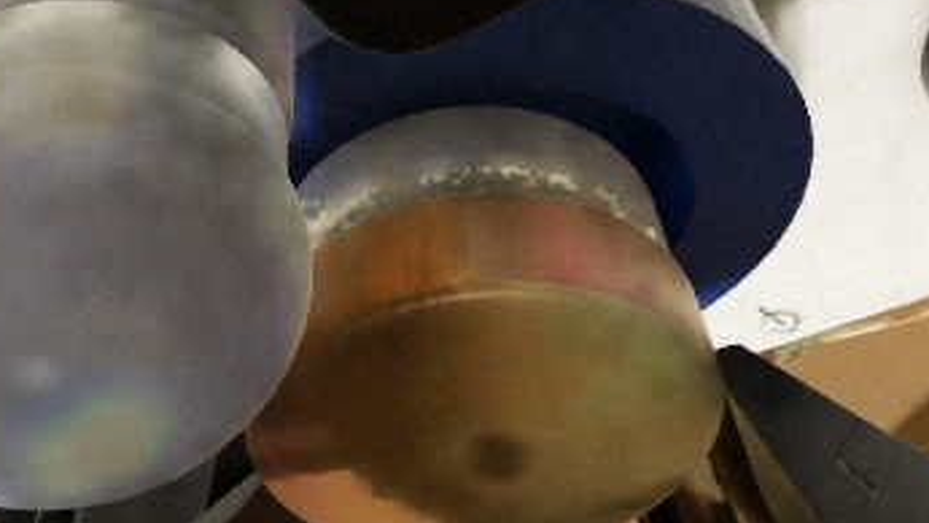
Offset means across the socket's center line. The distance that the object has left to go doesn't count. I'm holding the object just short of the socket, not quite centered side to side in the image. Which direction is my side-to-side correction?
Rightward.

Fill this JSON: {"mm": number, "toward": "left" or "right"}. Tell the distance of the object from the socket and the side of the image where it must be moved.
{"mm": 8, "toward": "right"}

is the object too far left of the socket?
yes

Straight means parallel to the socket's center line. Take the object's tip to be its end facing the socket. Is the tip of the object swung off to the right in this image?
Yes.

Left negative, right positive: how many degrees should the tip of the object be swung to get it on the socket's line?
-2°

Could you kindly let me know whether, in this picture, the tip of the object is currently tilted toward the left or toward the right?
The tip is tilted toward the right.

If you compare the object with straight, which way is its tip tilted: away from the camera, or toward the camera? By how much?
Away from the camera, 7 degrees

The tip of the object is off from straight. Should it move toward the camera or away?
toward

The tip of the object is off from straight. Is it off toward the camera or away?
away

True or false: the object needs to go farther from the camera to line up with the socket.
True

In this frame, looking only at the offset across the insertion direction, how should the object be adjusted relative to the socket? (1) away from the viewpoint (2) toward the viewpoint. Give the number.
1

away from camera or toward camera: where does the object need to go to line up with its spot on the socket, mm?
away from camera, 4 mm
